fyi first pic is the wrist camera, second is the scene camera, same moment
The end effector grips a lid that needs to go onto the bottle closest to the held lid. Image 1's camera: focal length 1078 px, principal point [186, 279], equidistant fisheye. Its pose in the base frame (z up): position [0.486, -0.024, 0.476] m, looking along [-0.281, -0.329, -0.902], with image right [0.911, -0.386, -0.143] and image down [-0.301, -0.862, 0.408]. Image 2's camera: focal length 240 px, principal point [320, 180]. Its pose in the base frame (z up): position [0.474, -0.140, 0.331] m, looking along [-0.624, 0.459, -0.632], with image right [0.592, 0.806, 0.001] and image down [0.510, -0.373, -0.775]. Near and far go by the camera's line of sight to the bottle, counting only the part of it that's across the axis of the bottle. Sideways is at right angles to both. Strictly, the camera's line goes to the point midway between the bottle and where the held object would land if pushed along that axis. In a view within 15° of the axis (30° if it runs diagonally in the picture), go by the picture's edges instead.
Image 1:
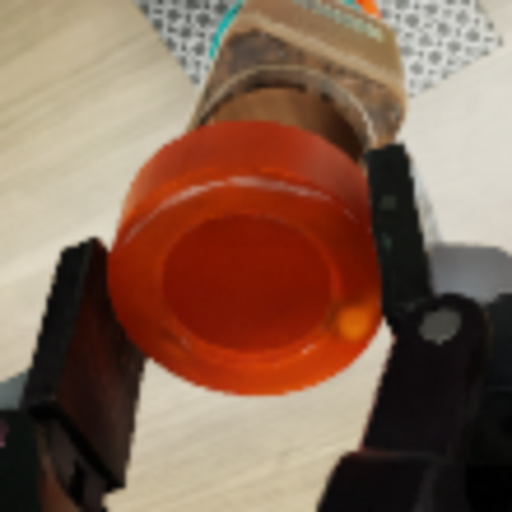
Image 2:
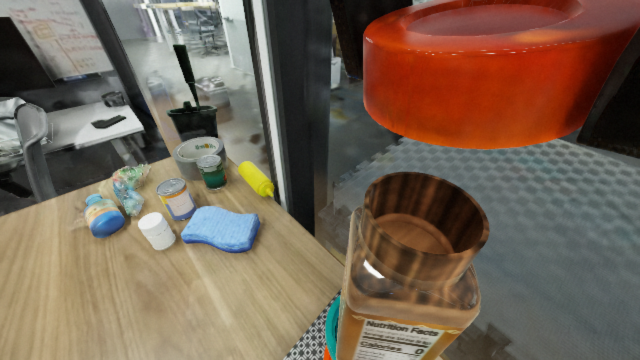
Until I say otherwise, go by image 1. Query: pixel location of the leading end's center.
[253, 239]

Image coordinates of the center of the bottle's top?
[280, 172]

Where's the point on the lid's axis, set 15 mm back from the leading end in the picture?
[247, 291]

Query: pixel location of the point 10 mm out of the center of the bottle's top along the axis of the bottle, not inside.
[277, 189]

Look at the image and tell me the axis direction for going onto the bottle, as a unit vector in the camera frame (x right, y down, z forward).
[0.14, -0.41, 0.90]

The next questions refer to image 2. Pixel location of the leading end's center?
[461, 91]

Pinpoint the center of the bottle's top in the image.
[423, 207]

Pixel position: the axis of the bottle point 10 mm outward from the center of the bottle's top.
[433, 183]

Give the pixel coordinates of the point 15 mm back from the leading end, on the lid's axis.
[479, 14]

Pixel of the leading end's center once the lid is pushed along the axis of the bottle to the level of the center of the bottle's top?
[420, 202]

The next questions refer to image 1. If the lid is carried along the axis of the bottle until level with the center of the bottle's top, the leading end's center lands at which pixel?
[269, 171]

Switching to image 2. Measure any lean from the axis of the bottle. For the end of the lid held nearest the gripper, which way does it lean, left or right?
left

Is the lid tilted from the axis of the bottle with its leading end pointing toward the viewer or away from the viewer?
away

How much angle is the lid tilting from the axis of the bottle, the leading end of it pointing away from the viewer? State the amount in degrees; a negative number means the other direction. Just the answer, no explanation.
+8.1

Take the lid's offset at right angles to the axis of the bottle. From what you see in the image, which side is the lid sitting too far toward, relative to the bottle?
The left

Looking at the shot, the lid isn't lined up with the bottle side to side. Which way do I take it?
Right

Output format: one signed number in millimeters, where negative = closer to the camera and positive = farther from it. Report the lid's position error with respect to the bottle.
1.6

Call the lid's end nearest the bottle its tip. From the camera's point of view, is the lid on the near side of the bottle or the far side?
The far side.
